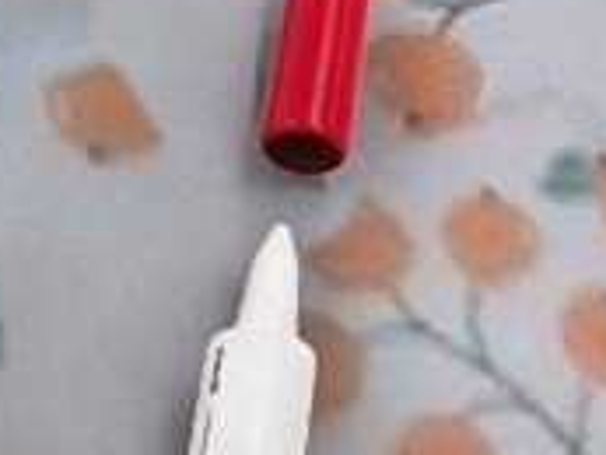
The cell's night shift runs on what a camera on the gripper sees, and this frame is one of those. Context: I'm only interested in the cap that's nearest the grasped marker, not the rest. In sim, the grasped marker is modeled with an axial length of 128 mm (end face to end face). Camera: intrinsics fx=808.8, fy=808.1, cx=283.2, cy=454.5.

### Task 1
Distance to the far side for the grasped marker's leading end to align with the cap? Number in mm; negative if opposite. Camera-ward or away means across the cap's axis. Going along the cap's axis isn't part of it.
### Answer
-2.4

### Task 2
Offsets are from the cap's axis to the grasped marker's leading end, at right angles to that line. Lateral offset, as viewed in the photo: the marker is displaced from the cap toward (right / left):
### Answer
Left

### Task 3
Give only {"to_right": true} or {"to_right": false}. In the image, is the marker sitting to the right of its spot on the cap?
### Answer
{"to_right": false}

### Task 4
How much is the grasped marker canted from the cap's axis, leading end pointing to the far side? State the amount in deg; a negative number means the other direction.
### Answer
15

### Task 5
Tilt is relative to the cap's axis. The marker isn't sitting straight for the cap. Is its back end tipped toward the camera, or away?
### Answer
Toward

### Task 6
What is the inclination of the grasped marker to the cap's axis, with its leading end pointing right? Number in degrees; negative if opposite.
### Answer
0

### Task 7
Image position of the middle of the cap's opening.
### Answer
[302, 154]

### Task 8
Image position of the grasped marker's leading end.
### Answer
[281, 229]

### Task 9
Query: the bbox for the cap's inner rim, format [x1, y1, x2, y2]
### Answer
[264, 132, 340, 173]

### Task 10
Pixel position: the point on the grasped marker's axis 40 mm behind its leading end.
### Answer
[250, 431]

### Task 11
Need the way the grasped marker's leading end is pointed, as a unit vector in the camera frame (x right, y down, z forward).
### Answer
[0.12, -0.91, 0.40]

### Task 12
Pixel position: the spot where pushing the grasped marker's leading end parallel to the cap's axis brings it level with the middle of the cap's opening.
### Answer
[292, 159]
